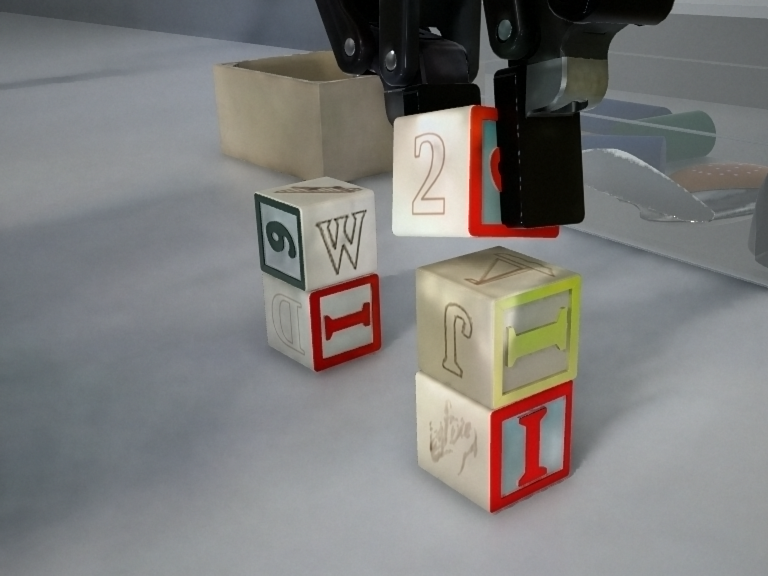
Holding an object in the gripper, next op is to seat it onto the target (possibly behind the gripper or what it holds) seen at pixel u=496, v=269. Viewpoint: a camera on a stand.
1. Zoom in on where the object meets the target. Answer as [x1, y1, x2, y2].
[290, 80, 640, 430]
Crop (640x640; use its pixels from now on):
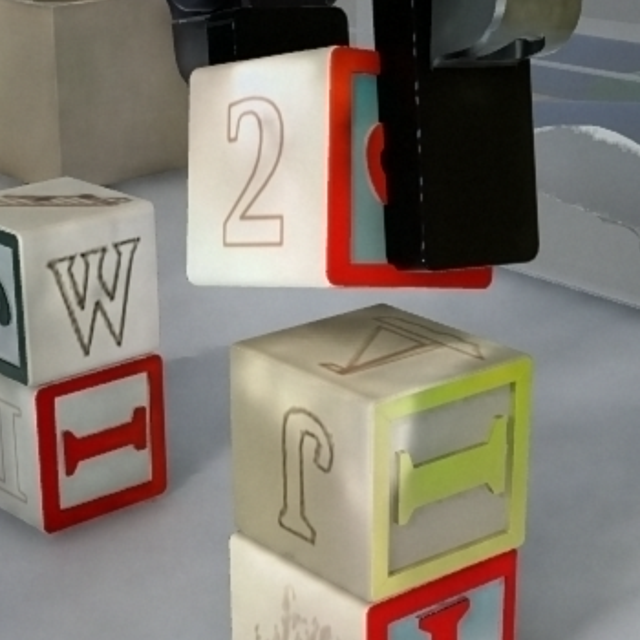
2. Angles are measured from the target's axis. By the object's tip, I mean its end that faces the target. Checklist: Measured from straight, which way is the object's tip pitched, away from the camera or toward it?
The tip is pitched 17.8° toward the camera.
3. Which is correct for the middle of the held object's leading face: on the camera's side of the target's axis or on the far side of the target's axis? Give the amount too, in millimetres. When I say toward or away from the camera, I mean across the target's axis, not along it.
camera's side, 2.0 mm
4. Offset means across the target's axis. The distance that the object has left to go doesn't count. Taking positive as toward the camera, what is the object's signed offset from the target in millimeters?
+2.0 mm
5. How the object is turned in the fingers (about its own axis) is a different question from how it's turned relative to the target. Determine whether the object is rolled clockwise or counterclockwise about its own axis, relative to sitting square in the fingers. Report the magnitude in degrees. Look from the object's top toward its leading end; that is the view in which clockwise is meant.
clockwise, 0.9°
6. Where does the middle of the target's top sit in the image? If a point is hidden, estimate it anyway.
(378, 347)
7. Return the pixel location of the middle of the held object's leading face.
(336, 287)
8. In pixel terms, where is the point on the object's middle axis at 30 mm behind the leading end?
(341, 67)
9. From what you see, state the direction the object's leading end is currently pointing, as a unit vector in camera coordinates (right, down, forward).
[-0.02, 1.00, 0.05]
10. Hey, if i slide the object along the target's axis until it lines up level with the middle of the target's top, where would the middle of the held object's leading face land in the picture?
(337, 352)
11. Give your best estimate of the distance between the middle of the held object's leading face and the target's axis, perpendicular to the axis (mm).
6.1 mm
